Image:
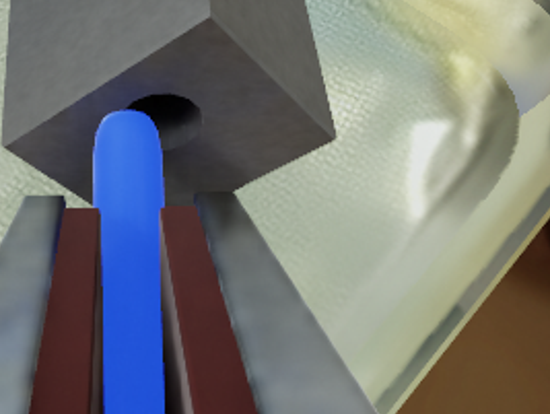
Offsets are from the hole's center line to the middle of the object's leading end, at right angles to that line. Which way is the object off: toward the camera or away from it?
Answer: Toward the camera, 3.6 mm.
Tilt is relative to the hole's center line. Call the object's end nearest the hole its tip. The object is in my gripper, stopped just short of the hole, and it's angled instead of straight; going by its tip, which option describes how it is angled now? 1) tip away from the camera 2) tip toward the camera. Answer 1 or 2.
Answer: 2
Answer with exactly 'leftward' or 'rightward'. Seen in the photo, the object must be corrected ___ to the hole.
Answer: rightward
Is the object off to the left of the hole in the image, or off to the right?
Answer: It's off to the left.
